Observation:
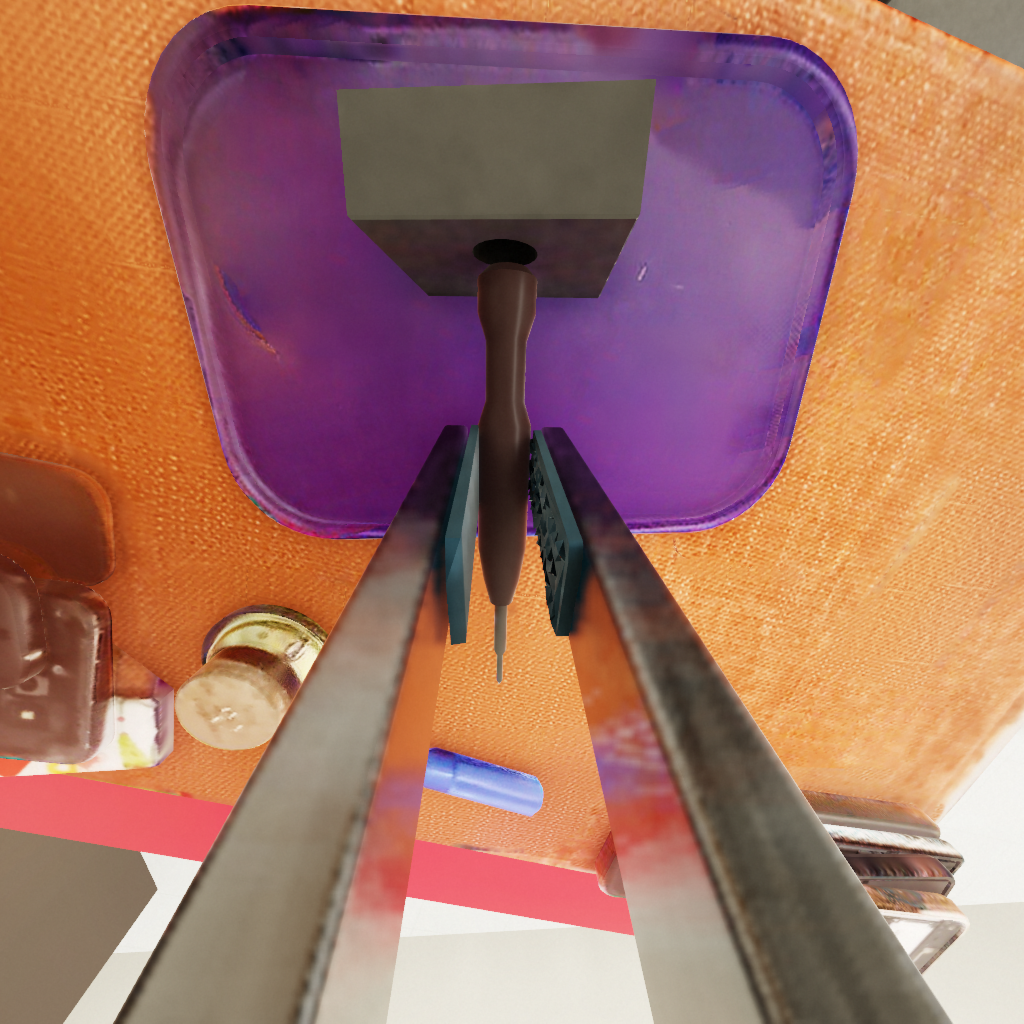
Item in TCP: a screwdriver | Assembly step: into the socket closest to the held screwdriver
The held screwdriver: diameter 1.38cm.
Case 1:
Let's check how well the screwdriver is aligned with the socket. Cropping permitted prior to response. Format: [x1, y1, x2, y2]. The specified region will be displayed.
[300, 170, 620, 490]
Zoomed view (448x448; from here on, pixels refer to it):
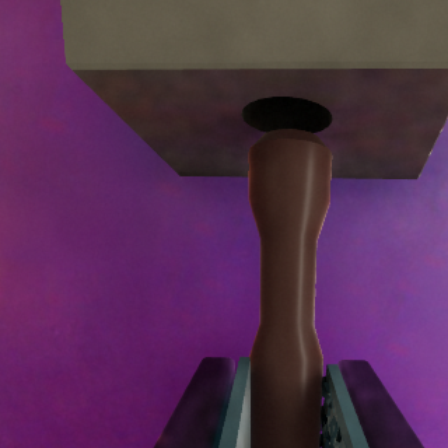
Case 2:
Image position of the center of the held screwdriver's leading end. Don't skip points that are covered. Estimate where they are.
(290, 140)
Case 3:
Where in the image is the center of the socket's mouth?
(287, 118)
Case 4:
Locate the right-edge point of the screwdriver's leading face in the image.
(329, 142)
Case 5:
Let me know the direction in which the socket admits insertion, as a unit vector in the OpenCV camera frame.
[0.04, -0.96, -0.29]
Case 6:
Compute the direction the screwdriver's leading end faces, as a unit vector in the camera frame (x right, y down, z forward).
[0.03, -0.96, -0.29]
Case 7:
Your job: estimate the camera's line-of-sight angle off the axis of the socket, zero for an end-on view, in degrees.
70
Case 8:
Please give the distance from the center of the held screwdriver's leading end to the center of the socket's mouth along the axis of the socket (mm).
2.6
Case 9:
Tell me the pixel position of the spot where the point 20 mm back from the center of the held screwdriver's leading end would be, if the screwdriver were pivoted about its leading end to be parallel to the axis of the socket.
(287, 271)
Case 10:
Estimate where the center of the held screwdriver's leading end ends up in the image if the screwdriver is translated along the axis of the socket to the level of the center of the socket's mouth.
(291, 122)
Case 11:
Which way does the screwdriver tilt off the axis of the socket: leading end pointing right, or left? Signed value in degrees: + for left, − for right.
1
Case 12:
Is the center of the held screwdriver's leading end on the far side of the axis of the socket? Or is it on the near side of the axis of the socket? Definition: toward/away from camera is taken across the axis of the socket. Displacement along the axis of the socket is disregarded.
Far side
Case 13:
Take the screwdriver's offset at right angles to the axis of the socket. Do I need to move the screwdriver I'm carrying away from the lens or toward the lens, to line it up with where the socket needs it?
I need to move it toward the lens.
